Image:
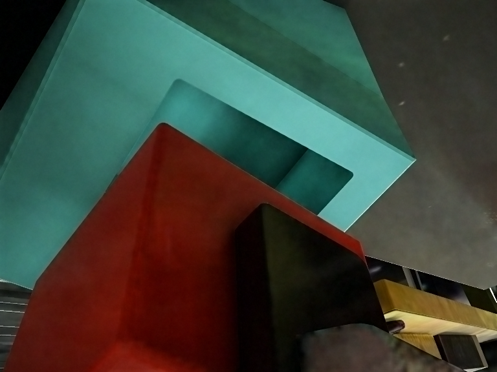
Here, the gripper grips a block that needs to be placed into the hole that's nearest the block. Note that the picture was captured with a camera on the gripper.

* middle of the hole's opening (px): [215, 202]
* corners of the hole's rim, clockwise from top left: [176, 76], [355, 173], [244, 294], [81, 229]
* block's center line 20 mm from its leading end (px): [192, 345]
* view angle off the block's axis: 45°
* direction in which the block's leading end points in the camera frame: [-0.04, -0.60, 0.80]
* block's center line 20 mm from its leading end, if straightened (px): [193, 345]
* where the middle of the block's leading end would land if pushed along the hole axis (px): [198, 186]
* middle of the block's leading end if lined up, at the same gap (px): [216, 277]
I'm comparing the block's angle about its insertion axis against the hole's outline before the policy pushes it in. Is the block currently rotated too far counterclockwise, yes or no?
No.
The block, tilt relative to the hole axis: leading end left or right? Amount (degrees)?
right, 1°
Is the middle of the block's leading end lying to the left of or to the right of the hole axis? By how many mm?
left, 4.0 mm
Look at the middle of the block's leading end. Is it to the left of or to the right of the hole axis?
left
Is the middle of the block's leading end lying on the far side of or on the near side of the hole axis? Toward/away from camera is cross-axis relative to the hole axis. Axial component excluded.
near side
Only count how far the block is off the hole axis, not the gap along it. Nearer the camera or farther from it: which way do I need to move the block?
Farther from it.
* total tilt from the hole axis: 1°
